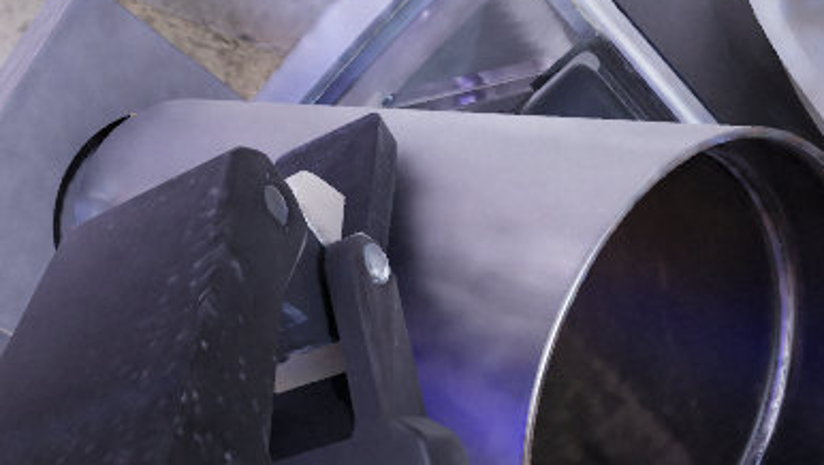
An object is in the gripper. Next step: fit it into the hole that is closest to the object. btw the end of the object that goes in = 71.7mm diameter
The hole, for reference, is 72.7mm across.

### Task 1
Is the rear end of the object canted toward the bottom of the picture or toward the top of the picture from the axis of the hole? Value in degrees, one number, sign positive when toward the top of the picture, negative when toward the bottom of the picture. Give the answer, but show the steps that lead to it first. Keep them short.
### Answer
Leading end at (188, 213)
50 mm back along its center line: (264, 241)
If it were straight, that would be at (273, 215)
The difference has a component of 25.9 px toward the bottom of the picture
At about 3.79 px/mm, that's 25.9 / 3.79 = 6.8 mm
Its rear end leans asin(6.8 / 50) = 8° that way, so its leading end points toward the top of the picture
Answer: -8
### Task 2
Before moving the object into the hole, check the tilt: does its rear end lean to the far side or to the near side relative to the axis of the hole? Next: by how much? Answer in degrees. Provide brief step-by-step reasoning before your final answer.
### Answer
Leading end at (188, 213)
50 mm back along its center line: (264, 241)
If it were straight, that would be at (273, 215)
The difference has a component of 6.5 px to the near side
At about 3.26 px/mm, that's 6.5 / 3.26 = 2.0 mm
Its rear end leans asin(2.0 / 50) = 2° that way, so its leading end points to the far side
Answer: 2° to the near side
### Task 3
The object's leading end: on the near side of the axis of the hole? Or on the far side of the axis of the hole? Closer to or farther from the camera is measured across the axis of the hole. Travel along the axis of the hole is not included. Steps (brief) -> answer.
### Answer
Leading end at (188, 213), hole at (167, 224)
Gap along the axis ≈ 10.9 mm
Pushed straight in, it lands at (172, 213)
Its miss has a component of 4.4 px to the far side
Scale that way ≈ 2.92 px/mm
Offset = 4.4 / 2.92 = 1.5 mm
Answer: Far side
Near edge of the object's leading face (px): (73, 208)
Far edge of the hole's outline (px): (267, 227)
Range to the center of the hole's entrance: 30.0 cm
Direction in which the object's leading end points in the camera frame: [-0.55, -0.14, 0.82]
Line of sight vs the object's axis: 25°
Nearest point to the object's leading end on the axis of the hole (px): (183, 225)
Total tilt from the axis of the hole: 8°
